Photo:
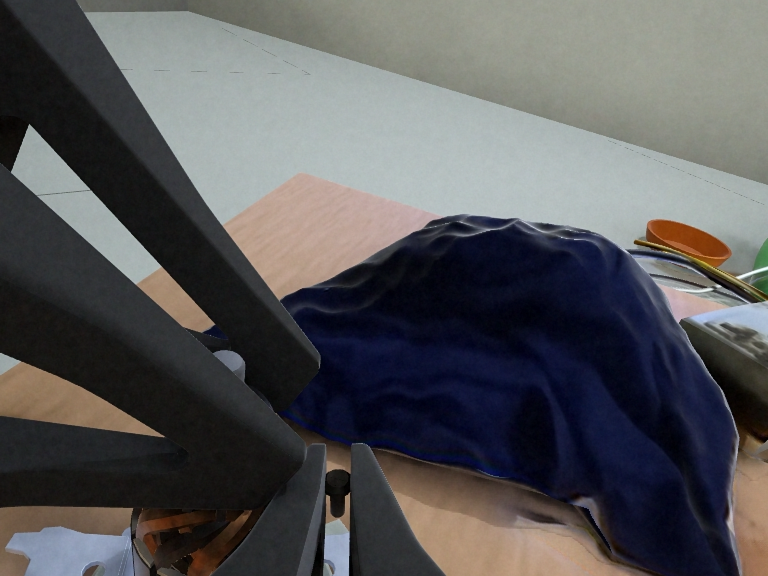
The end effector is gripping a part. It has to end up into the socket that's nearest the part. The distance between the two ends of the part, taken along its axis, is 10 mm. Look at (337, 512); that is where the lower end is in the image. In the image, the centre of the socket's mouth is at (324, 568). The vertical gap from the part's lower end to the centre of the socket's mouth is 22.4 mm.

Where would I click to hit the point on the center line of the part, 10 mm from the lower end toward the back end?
(337, 477)
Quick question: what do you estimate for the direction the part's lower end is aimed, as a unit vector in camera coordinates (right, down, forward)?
[-0.04, 0.84, 0.54]
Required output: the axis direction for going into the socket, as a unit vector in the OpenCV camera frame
[-0.19, 0.83, 0.52]
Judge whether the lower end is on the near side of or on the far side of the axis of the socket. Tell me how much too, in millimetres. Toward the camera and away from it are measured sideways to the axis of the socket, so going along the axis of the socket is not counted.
2.4 mm to the near side
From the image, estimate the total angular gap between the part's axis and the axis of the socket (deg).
8
